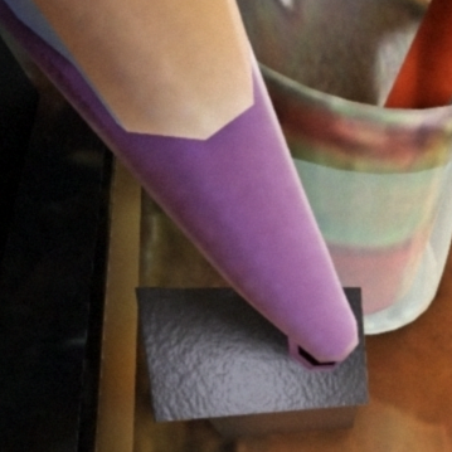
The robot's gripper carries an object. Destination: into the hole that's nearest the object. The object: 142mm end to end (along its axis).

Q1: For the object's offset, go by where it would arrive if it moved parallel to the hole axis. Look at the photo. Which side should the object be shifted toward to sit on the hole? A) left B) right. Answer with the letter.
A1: A
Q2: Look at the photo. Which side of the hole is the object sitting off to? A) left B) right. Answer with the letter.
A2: B
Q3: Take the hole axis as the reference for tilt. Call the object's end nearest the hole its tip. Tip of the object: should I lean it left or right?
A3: Left.
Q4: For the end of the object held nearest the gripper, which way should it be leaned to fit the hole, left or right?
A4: right
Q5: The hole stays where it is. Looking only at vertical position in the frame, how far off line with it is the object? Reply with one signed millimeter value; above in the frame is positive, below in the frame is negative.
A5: +1 mm
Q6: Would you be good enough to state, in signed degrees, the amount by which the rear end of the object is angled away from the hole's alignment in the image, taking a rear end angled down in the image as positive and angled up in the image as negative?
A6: -13.4°
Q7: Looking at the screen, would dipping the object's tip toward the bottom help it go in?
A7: No
